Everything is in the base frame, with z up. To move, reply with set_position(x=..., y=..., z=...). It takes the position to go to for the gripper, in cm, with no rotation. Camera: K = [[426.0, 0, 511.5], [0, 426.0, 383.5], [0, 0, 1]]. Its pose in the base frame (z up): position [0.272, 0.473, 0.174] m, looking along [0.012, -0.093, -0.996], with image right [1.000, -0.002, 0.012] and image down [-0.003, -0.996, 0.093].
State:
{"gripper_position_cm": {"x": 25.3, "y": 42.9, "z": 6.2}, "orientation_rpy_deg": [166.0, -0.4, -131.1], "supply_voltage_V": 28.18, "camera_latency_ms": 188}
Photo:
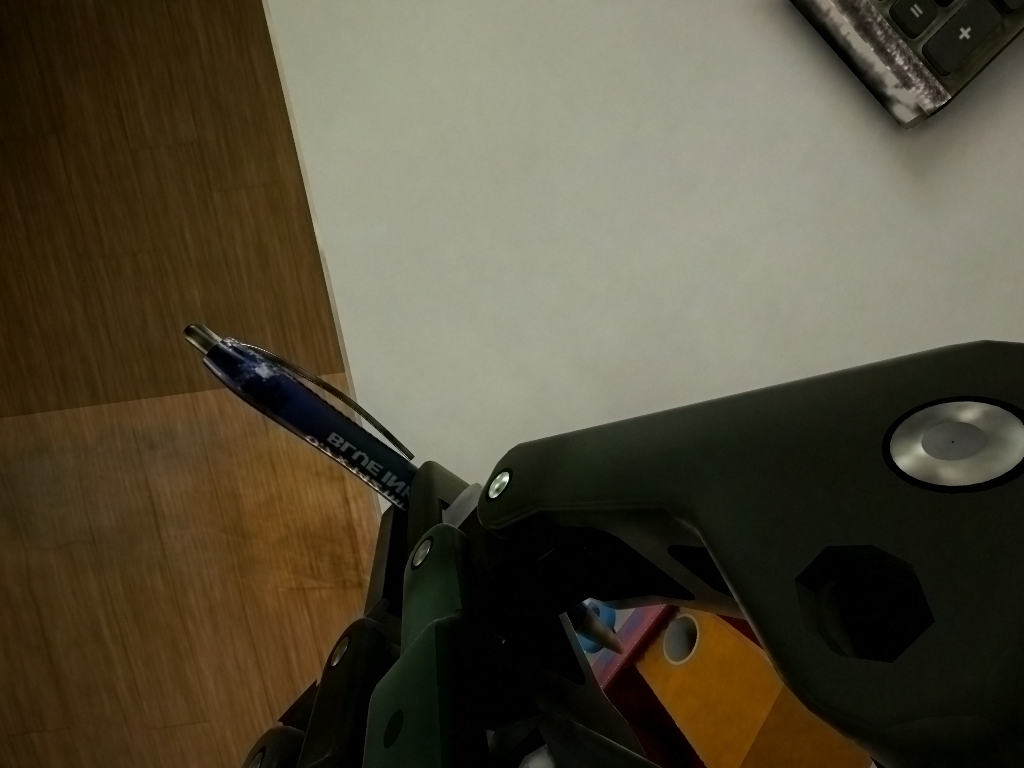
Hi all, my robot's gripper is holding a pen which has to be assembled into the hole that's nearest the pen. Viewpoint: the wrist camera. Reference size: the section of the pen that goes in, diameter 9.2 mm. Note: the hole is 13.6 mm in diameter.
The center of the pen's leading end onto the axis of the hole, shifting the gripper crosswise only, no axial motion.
set_position(x=25.9, y=43.7, z=5.5)
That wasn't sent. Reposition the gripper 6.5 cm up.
set_position(x=25.3, y=42.9, z=12.7)
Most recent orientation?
[166.0, -0.4, -131.1]
